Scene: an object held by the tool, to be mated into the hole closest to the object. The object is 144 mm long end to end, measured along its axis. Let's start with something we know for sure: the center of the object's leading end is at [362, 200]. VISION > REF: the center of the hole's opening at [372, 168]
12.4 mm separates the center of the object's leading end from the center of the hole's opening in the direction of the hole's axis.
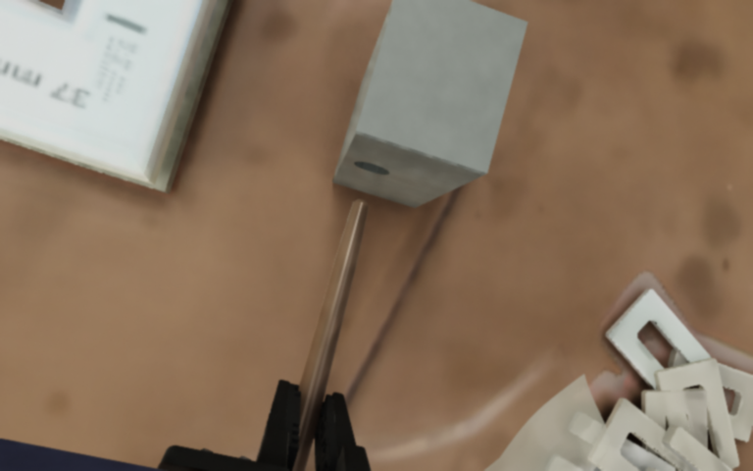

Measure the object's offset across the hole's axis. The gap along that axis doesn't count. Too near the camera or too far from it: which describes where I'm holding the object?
Too near the camera.
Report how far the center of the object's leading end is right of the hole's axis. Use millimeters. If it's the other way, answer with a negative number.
-0.3
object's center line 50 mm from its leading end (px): [323, 346]
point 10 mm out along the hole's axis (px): [364, 195]
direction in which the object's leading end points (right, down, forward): [0.25, -0.96, 0.09]
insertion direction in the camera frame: [0.27, -0.96, 0.10]
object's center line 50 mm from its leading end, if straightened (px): [319, 345]
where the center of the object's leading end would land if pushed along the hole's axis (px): [372, 165]
